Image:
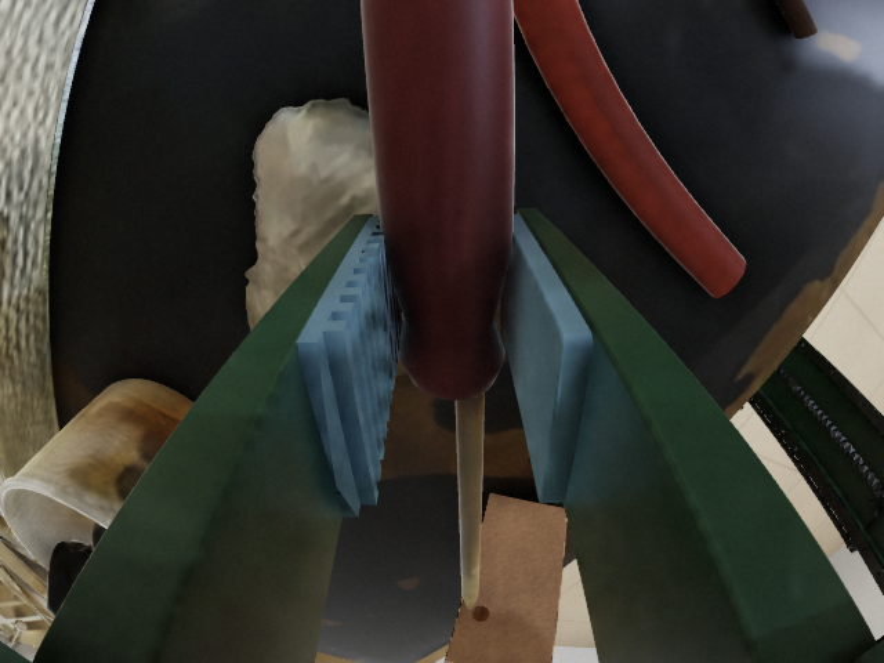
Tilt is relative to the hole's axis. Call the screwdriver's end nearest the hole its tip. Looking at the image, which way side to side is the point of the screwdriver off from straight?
Right
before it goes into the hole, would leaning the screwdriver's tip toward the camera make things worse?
no
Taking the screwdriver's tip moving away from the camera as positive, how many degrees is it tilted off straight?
6°
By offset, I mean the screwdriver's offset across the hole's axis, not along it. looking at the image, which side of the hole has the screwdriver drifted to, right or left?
left
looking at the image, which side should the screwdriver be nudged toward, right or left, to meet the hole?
right
